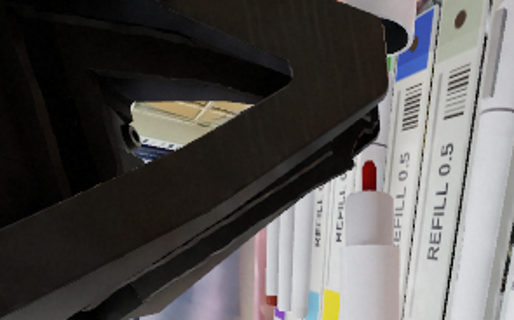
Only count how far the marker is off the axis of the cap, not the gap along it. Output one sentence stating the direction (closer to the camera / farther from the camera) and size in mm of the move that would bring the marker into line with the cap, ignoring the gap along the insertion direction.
Move it 6.1 mm closer to the camera.

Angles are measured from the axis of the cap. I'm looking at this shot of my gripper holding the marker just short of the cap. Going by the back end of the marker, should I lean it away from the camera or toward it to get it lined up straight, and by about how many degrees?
Away from the camera, 3°

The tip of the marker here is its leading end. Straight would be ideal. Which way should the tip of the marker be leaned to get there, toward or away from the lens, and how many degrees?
Toward the lens, 3°

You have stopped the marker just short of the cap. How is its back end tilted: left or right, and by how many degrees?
Right, 5°

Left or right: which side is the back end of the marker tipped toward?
Right
